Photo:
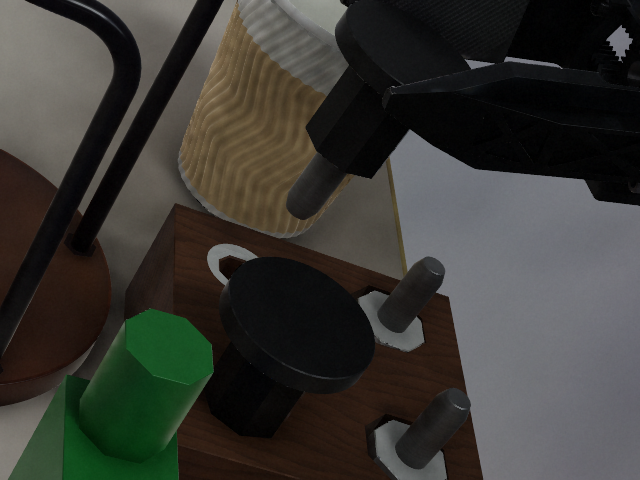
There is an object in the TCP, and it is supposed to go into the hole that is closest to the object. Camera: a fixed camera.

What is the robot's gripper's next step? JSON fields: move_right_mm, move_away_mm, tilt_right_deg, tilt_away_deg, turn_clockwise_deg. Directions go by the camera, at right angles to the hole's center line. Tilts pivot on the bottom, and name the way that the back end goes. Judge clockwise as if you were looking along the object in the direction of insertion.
{"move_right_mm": -4.9, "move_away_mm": 0.4, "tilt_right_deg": -4, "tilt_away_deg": -3, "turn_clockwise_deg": 0}
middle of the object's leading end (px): x=296, y=210
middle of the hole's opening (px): x=239, y=269
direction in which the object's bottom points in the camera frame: [-0.52, 0.68, 0.51]

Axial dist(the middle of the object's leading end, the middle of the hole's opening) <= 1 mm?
no
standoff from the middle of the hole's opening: 27.3 mm
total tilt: 5°
